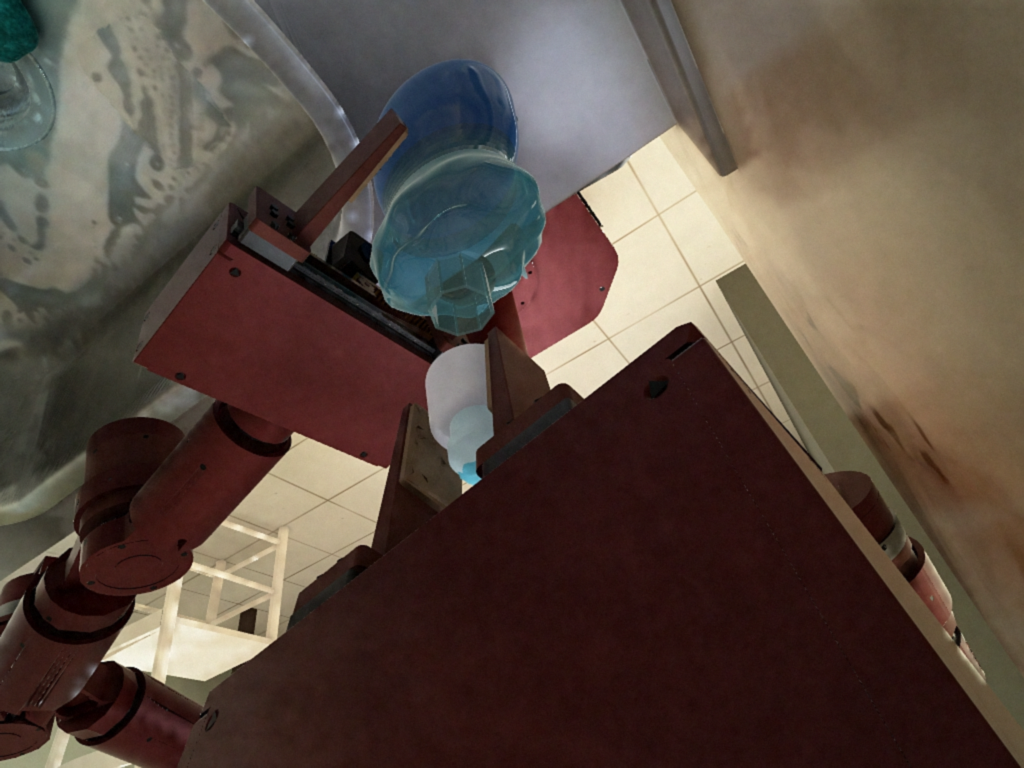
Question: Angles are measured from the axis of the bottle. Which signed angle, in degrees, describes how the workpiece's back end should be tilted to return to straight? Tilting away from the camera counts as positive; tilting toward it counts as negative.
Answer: +9°

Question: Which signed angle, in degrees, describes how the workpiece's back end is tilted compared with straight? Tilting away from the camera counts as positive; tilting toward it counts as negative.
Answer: -9°
